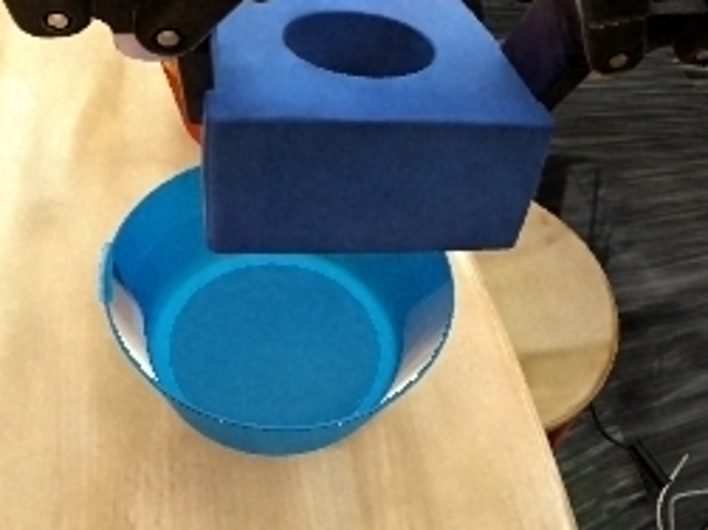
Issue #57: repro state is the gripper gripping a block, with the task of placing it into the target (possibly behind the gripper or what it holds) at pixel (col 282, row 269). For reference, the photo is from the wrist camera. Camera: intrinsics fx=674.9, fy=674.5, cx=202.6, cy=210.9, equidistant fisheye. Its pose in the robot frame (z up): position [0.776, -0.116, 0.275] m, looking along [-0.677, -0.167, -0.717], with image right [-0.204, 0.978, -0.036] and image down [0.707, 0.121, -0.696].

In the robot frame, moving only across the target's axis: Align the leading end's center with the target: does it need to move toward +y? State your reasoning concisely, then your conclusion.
Move to the right ≈ -14.3 mm, along [-0.02, 1.00, 0.00]
Move further from the camera ≈ 3.8 mm, along [-1.00, -0.02, 0.00]
y: -14.3 × 1.0 + 3.8 × -0.02 = -14.4 mm
Answer: No
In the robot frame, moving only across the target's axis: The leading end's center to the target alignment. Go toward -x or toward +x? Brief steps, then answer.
Move to the right ≈ -14.3 mm, along [-0.02, 1.00, 0.00]
Move further from the camera ≈ 3.8 mm, along [-1.00, -0.02, 0.00]
x: -14.3 × -0.02 + 3.8 × -1.0 = -3.5 mm
Answer: -x
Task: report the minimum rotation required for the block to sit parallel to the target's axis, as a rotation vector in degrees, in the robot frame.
[0, 7, 0]
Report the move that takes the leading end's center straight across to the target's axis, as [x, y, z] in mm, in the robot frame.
[-3.6, -14.4, 0.0]
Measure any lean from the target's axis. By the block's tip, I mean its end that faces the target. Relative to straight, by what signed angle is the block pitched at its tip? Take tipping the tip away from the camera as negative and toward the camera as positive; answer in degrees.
+7°
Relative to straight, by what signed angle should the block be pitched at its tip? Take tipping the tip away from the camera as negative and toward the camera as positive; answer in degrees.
-7°
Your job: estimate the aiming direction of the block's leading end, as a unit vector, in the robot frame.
[0.12, 0.00, -0.99]
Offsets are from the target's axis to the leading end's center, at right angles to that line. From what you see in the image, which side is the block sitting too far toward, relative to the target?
The right
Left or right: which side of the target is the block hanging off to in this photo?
right
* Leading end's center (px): (341, 161)
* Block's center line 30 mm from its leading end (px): (354, 63)
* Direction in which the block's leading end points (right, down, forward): [0.01, 0.78, 0.63]
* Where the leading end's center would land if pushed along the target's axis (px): (323, 283)
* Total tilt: 7°
